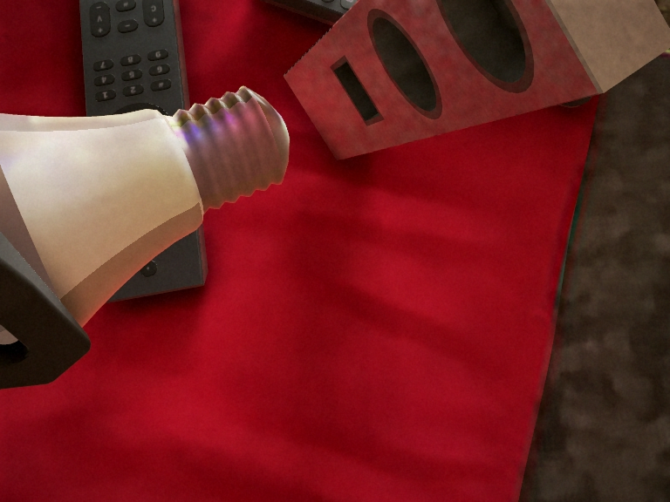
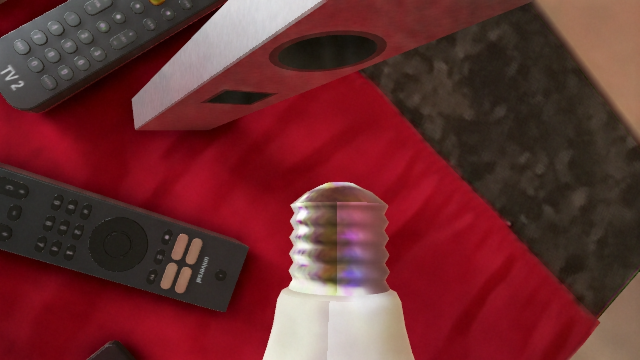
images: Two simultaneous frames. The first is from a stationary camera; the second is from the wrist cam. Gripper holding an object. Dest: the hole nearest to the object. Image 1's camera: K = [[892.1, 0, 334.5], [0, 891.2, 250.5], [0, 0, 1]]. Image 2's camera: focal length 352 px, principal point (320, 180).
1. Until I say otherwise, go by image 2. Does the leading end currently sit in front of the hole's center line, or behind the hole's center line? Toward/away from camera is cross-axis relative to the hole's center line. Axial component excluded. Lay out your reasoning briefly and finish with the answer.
Image 2: leading end at (339, 184), hole at (327, 54)
Image 1: leading end at (282, 127), hole at (403, 65)
Let g be the gap along the axis, d the offset away from image 2's camera, and s the offset to the right in image 2
s ≈ -0.3 mm
In image 2 it looks 33.6 mm out along the axis: 0.95 g + 0.31 d = 33.6
In image 1 it looks -3.4 mm across the axis (down is positive): 0.66 d + 0.75 s = -3.4
Solving: g = 36.9 mm, d = -4.8 mm
So: In front
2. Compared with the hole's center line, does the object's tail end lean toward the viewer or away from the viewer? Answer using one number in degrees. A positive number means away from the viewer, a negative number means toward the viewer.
-11
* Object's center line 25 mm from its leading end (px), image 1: (190, 162)
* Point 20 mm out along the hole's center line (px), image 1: (341, 105)
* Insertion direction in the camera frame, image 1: [0.82, -0.56, 0.14]
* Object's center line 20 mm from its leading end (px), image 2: (338, 259)
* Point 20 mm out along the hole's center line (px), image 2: (334, 124)
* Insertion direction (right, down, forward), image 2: [-0.10, -0.99, -0.02]
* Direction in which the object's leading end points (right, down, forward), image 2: [0.01, -0.99, 0.16]
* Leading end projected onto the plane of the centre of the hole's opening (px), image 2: (326, 48)
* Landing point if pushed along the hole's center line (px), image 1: (400, 51)
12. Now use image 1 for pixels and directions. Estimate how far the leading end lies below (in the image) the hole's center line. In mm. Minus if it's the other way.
-3.5
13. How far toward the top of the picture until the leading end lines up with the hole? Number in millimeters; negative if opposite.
-3.5
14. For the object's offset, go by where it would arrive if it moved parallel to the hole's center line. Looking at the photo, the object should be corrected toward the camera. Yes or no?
No
